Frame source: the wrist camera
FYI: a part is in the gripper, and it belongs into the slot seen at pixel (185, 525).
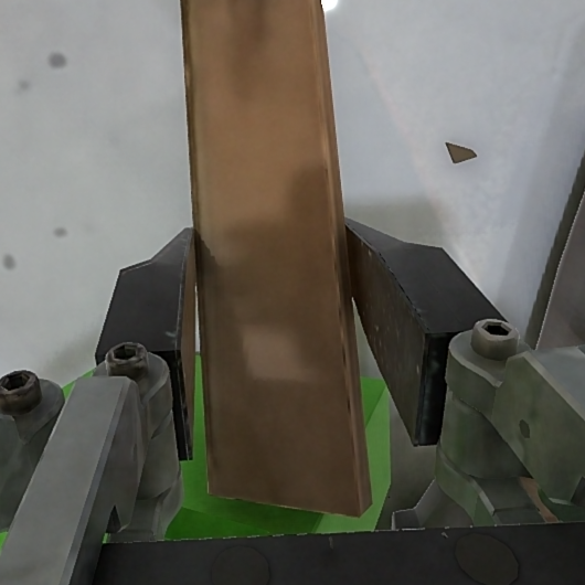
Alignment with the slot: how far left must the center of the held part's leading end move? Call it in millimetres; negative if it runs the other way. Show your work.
Leading end at (287, 503), slot at (185, 525)
Gap along the axis ≈ 5.0 mm
Pushed straight in, it lands at (288, 524)
Its miss has a component of 102.7 px right
Scale that way ≈ 4.68 px/mm
Offset = 102.7 / 4.68 = 21.9 mm
Answer: +21.9
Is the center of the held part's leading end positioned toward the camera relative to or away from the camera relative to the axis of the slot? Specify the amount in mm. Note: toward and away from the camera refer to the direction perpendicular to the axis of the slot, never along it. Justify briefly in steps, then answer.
Leading end at (287, 503), slot at (185, 525)
Gap along the axis ≈ 5.0 mm
Pushed straight in, it lands at (288, 524)
Its miss has a component of 7.3 px toward the camera
Scale that way ≈ 3.16 px/mm
Offset = 7.3 / 3.16 = 2.3 mm
Answer: toward, 2.3 mm
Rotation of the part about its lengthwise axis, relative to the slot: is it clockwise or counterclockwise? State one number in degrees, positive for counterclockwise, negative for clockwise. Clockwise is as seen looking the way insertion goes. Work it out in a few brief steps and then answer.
Across its leading end, its midline runs from (218, 496) to (367, 512)
Matched to the slot, that would run from (217, 496) to (367, 511)
So it's rolled about 2° clockwise
Answer: -2
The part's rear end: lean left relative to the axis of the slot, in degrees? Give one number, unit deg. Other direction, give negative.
-1
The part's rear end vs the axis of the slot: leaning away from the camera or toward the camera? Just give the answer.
away
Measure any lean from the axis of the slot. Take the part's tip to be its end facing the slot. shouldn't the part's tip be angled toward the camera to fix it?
no
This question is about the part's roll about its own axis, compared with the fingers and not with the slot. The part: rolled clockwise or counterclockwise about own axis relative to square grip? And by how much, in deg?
clockwise, 29°
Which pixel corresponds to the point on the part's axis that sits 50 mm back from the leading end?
(269, 266)
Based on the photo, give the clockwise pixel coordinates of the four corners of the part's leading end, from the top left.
(207, 501), (228, 490), (373, 505), (360, 519)
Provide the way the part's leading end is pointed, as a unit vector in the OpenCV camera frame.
[0.06, 0.99, -0.15]
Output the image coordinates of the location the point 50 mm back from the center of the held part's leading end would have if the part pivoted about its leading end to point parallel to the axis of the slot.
(273, 272)
